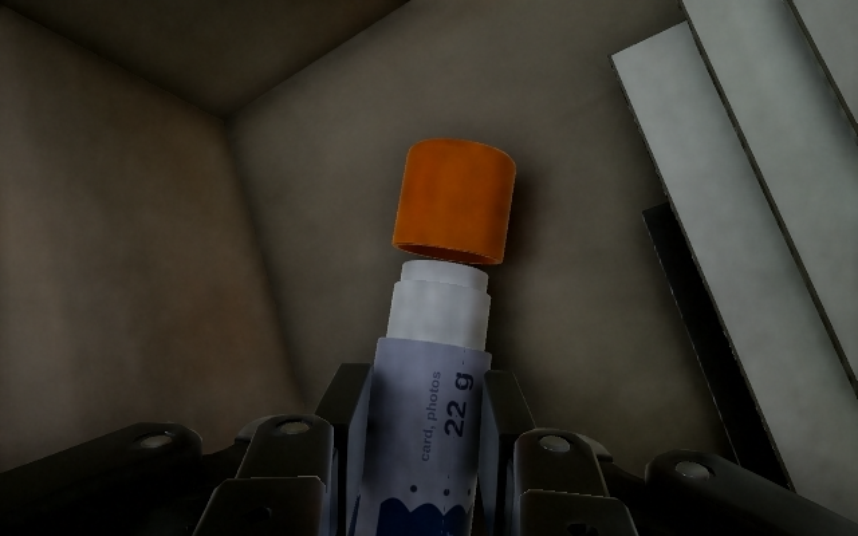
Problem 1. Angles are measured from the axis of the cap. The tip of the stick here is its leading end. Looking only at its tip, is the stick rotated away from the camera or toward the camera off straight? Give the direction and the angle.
Away from the camera, 7°

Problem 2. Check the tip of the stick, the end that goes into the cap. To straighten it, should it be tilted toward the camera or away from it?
Toward the camera
